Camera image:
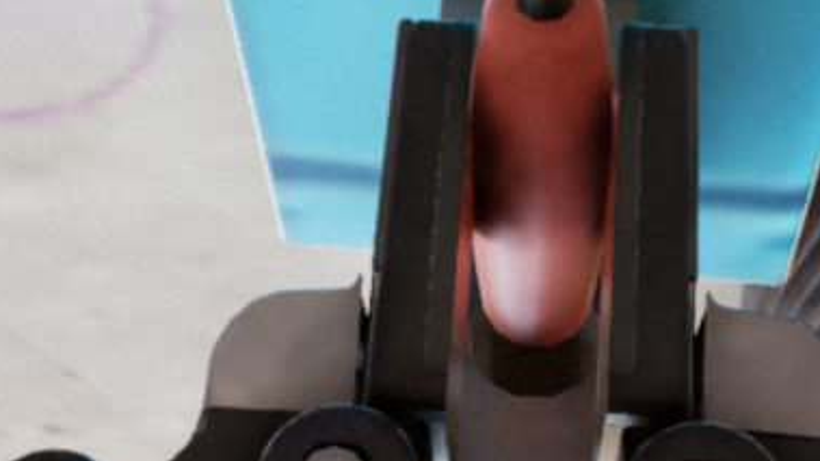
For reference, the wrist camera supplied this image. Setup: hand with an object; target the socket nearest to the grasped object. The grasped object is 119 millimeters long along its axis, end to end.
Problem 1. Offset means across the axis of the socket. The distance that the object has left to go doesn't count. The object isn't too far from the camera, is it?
Yes, it is.
